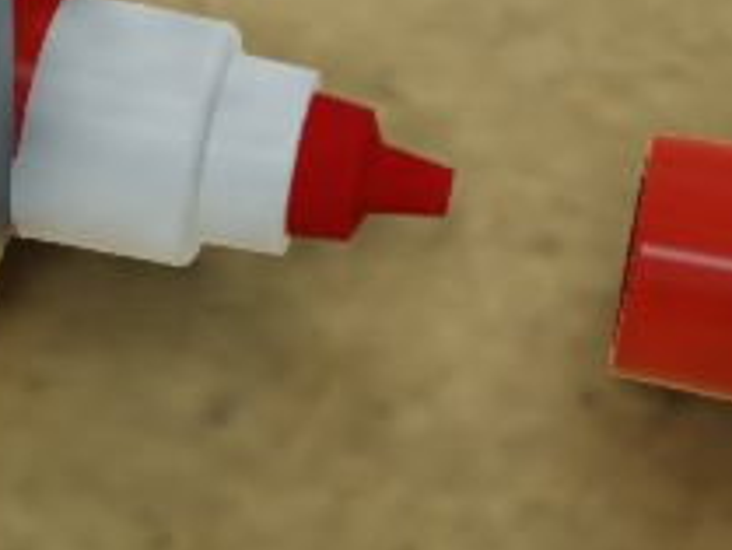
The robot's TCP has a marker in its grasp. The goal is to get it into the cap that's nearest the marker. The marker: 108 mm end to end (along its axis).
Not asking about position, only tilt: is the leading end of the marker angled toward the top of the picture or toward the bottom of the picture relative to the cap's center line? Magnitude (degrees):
Down, 1°
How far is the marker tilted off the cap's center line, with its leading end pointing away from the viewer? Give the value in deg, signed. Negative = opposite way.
+1
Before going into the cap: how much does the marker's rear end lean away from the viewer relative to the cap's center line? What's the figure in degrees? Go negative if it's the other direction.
-1
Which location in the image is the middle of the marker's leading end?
[449, 193]
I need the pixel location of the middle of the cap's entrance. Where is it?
[630, 252]
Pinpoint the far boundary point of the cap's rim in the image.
[627, 251]
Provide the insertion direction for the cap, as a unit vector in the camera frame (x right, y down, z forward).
[0.98, 0.18, -0.01]
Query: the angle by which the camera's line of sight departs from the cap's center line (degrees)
88°
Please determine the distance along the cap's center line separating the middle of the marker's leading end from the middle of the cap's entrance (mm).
12.5 mm
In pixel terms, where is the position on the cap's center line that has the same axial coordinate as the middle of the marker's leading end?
[446, 219]
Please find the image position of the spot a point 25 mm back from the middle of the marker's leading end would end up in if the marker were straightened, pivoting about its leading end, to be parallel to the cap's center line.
[78, 126]
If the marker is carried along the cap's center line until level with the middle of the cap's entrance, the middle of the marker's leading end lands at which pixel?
[635, 226]
